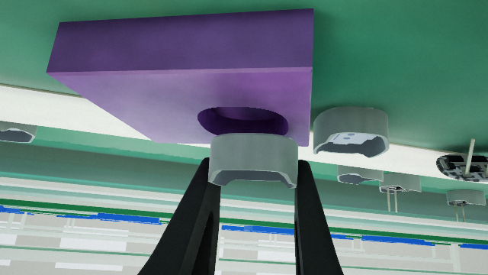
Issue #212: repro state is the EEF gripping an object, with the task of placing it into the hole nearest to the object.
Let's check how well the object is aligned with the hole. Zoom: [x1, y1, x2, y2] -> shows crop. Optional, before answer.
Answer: [140, 30, 370, 260]
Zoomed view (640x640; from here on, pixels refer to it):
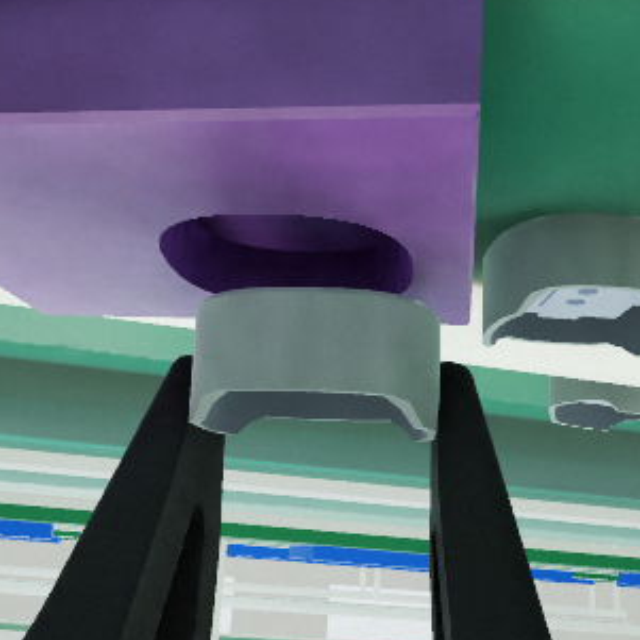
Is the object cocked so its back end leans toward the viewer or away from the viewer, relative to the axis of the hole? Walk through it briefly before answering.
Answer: Leading end at [320, 317]
10 mm back along its center line: [316, 412]
If it were straight, that would be at [314, 411]
The difference has a component of 1.0 px away from the viewer
At about 1.59 px/mm, that's 1.0 / 1.59 = 0.6 mm
Its back end leans asin(0.6 / 10) = 3° that way, so its leading end points toward the viewer
Answer: Away
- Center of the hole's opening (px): [288, 267]
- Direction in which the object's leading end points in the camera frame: [0.05, -0.97, 0.22]
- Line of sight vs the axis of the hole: 72 degrees
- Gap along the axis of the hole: 4.8 mm
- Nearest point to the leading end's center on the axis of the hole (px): [285, 310]
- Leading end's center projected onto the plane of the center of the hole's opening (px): [323, 275]
